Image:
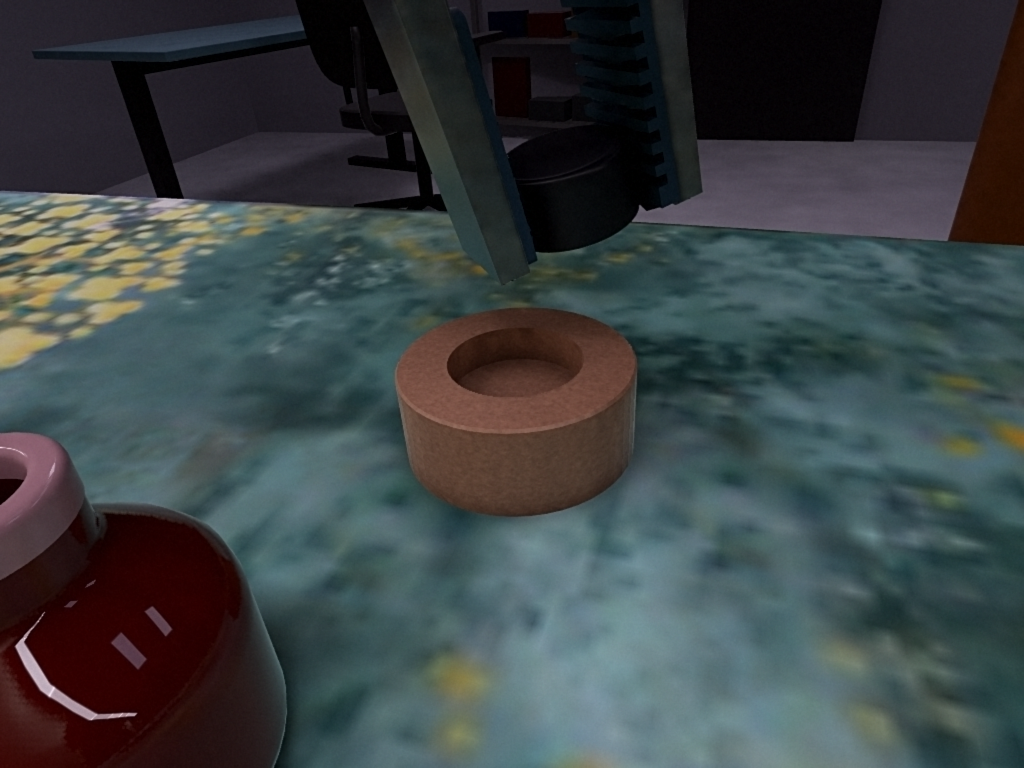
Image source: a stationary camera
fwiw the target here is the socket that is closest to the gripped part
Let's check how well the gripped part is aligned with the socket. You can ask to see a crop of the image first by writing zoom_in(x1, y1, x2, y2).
zoom_in(290, 60, 710, 480)
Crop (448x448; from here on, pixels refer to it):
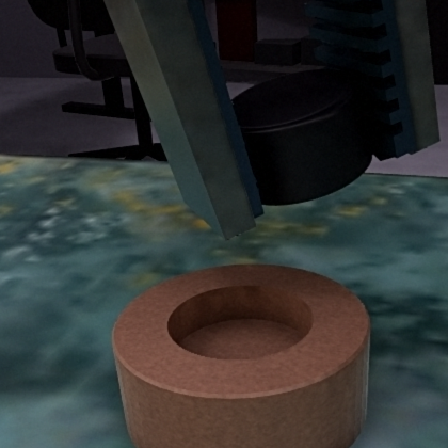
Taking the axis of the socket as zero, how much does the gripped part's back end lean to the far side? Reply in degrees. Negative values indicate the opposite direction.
-7
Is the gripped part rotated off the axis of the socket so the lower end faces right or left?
Right
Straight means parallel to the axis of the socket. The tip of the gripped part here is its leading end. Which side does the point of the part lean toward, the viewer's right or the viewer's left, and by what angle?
The viewer's right, 12°
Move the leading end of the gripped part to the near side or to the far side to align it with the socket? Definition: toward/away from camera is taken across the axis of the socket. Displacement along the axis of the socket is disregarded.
Near side
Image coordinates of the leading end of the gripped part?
[302, 169]
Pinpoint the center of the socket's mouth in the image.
[240, 319]
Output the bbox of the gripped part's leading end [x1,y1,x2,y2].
[235, 136, 373, 206]
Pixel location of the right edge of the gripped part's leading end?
[372, 152]
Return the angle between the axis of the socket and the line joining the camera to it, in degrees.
60
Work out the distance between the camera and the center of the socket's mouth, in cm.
14.4 cm
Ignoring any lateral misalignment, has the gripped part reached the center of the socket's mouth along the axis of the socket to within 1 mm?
No
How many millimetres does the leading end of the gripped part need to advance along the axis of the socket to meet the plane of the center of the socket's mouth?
27.7 mm
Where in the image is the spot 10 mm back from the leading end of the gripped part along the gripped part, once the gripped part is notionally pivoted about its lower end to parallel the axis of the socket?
[302, 114]
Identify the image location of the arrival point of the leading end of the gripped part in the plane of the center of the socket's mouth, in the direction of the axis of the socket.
[304, 300]
